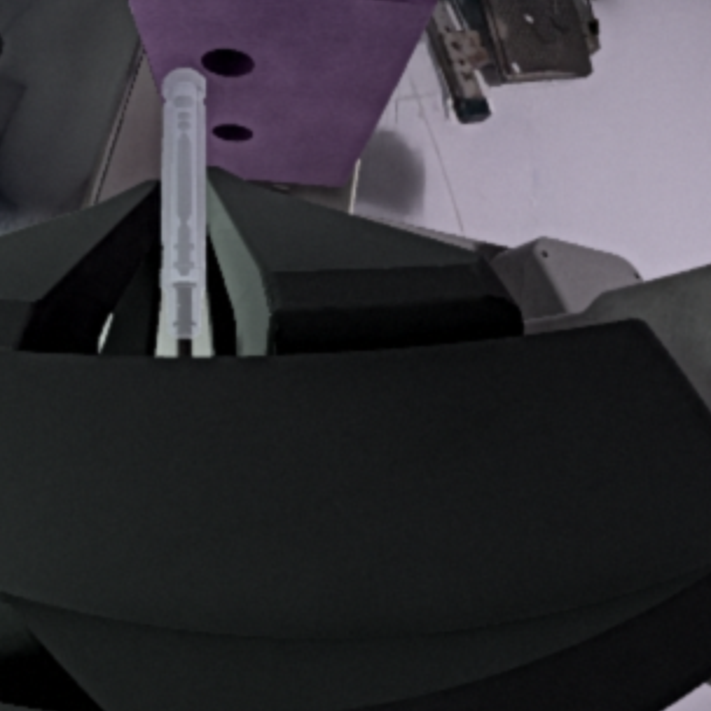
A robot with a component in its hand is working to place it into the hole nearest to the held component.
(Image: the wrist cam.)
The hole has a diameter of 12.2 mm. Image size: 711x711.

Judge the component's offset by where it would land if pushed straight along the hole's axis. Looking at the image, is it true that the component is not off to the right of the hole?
Yes

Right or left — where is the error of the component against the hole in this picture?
Left

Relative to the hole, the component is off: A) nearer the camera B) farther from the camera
B

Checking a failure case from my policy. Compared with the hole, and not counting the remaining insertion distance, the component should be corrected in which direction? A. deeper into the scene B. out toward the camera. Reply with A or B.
B

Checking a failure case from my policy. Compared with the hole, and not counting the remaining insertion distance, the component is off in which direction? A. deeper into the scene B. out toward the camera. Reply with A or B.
A

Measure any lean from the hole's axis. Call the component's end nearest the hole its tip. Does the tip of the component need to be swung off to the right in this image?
Yes.
